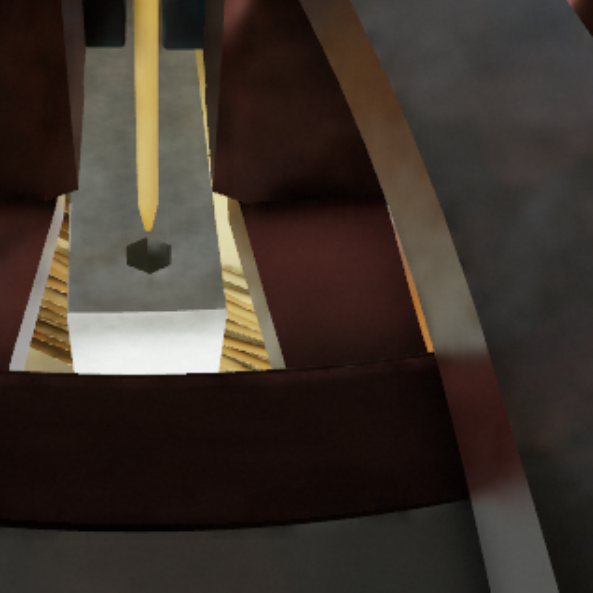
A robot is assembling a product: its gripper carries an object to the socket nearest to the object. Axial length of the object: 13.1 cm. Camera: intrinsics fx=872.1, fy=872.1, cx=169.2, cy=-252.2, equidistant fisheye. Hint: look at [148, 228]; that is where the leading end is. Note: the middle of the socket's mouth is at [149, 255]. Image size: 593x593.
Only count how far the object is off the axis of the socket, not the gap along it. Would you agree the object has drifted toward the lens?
No

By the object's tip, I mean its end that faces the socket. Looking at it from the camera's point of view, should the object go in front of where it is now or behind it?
front

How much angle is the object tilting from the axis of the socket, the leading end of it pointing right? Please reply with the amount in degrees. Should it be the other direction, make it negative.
1
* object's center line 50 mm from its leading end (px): [146, 43]
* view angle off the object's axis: 36°
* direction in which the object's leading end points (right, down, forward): [-0.01, 0.92, 0.38]
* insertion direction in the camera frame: [-0.02, 0.92, 0.39]
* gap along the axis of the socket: 2.4 mm
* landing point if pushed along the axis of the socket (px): [148, 234]
